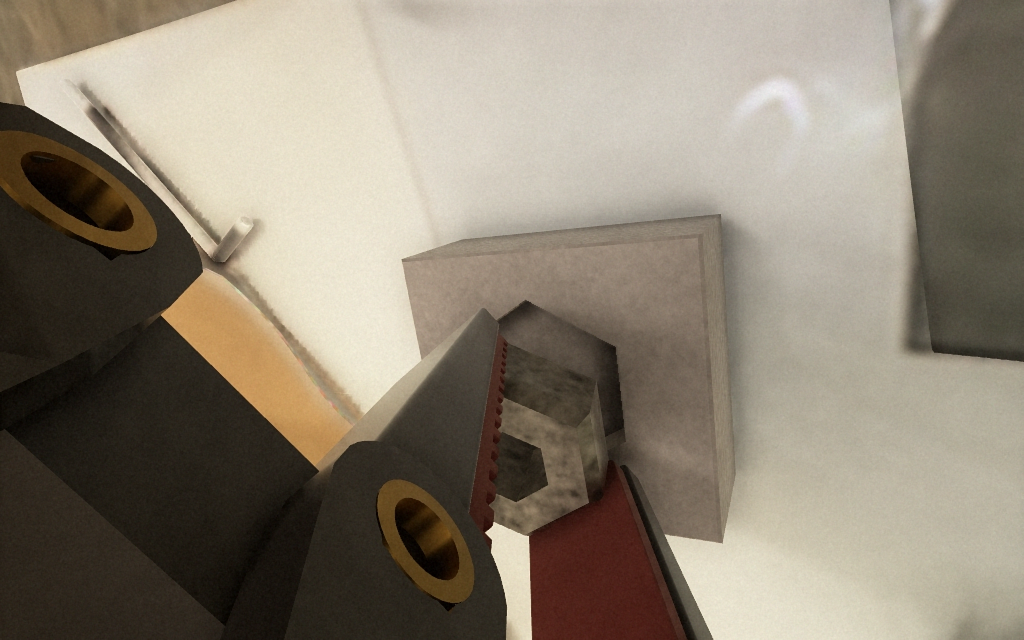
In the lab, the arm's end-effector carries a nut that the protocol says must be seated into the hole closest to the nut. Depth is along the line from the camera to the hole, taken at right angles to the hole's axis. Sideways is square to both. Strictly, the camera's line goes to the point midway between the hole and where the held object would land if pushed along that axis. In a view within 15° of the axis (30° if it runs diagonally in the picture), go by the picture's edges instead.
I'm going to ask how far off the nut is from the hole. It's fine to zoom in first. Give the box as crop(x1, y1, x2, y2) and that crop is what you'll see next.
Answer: crop(370, 250, 710, 590)
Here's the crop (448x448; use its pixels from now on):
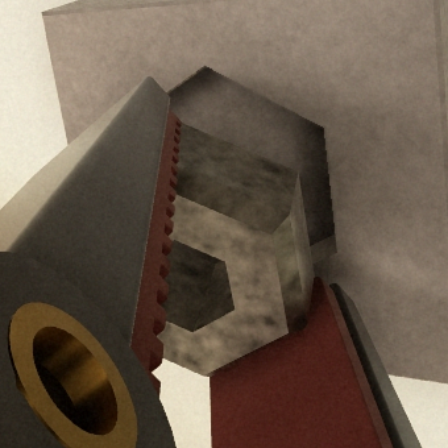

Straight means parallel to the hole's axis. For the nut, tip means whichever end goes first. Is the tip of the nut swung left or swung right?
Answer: It's swung left.

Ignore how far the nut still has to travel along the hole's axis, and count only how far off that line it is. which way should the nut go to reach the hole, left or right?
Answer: left

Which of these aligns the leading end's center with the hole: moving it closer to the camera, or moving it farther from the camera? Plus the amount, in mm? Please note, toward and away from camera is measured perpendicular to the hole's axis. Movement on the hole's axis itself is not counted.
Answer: 1.2 mm closer

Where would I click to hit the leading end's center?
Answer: x=206, y=222

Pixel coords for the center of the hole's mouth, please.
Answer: x=222, y=187

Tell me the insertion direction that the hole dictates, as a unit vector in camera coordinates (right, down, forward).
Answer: [0.43, -0.29, 0.85]

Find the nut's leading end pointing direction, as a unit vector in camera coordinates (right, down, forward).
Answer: [0.23, -0.39, 0.89]

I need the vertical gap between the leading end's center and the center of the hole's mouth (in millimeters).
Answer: 7.9

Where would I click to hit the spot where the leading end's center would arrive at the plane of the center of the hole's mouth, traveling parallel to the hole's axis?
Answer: x=227, y=200

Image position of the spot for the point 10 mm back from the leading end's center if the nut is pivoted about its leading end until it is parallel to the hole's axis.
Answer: x=176, y=253

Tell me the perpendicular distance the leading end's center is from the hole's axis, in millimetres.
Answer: 2.3
